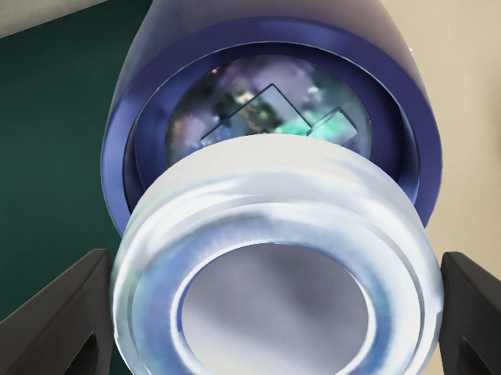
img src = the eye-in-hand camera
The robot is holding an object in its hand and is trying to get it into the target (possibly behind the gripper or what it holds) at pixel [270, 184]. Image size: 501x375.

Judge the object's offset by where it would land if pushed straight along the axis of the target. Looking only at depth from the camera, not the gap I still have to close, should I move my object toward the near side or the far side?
Toward the near side.
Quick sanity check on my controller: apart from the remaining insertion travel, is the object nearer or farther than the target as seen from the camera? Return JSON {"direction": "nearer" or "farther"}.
{"direction": "farther"}
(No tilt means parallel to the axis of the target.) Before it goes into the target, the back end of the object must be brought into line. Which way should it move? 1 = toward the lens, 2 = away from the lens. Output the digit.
2
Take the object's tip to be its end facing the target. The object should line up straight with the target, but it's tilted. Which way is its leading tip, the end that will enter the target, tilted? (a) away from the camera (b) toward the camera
a
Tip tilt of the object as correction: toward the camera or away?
As correction, the tip should be tilted 2° toward the camera.
